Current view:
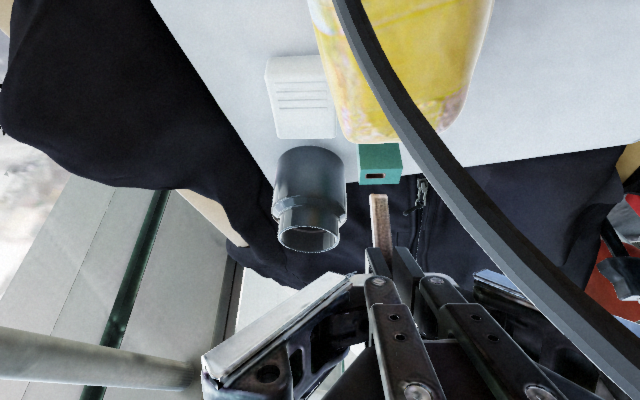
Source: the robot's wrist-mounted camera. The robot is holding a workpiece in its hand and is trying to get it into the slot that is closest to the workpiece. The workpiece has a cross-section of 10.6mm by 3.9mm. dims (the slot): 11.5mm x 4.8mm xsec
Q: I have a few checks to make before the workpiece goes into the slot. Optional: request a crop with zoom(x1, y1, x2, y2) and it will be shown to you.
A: zoom(290, 140, 420, 270)
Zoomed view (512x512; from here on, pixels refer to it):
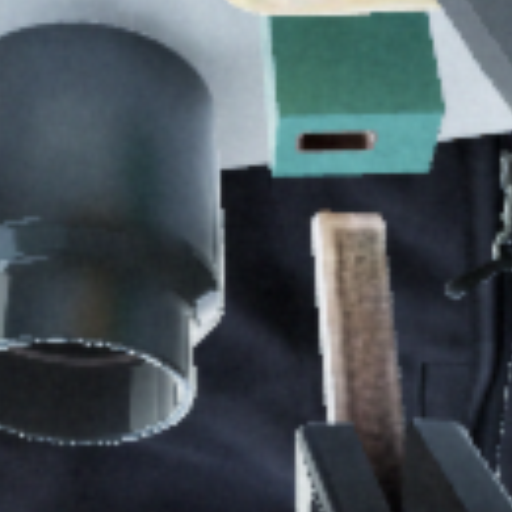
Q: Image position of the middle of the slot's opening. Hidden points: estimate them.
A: [336, 141]
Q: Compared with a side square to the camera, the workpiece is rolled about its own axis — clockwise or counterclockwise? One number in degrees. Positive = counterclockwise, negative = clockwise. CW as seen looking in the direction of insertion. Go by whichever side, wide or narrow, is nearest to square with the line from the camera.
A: -15.7
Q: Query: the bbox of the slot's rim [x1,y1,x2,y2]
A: [299, 131, 373, 151]
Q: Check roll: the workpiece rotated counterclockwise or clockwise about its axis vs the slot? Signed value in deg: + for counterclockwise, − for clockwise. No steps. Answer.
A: -6.6
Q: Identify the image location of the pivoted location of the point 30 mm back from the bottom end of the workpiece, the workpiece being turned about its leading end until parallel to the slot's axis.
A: [367, 392]
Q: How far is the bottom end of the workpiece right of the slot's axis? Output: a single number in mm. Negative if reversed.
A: 0.3
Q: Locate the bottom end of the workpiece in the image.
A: [346, 216]
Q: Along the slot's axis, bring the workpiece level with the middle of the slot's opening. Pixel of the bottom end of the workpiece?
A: [336, 134]
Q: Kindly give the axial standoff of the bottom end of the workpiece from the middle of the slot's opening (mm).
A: 15.9 mm
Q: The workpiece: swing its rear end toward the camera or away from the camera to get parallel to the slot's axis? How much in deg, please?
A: Toward, 9.1 degrees
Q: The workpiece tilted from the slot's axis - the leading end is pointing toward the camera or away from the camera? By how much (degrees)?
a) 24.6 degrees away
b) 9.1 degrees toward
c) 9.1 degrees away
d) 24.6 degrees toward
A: b
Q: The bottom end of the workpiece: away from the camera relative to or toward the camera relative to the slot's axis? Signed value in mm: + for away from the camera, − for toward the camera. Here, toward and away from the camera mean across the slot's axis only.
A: -1.9
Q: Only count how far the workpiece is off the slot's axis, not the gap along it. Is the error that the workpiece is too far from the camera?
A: No
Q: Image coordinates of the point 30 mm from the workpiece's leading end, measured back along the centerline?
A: [363, 404]
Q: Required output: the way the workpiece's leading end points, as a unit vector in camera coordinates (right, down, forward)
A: [-0.01, -0.91, 0.41]
